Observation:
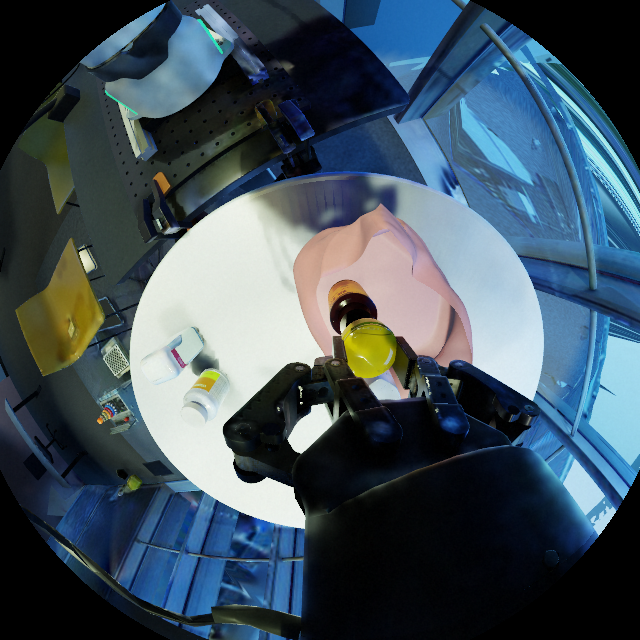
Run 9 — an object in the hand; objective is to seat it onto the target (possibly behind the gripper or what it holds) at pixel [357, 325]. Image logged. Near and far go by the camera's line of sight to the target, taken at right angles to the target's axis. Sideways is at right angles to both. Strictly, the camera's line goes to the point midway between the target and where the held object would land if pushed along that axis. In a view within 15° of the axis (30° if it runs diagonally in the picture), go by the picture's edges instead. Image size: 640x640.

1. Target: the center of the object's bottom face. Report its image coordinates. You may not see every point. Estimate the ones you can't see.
[365, 345]
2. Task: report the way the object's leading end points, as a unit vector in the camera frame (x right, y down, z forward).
[-0.01, -0.27, 0.96]
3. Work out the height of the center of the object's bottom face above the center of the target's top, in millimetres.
47.6
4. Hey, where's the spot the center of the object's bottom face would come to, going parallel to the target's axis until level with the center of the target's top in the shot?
[357, 322]
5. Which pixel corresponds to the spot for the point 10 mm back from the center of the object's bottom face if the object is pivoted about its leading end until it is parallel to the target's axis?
[368, 351]
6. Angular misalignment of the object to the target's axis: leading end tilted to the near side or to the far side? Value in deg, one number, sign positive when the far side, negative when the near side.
3.3
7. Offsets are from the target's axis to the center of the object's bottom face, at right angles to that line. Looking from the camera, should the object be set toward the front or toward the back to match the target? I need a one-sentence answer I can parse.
It should be set toward the back.
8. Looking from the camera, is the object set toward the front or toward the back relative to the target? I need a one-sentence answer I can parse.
It is set toward the front.
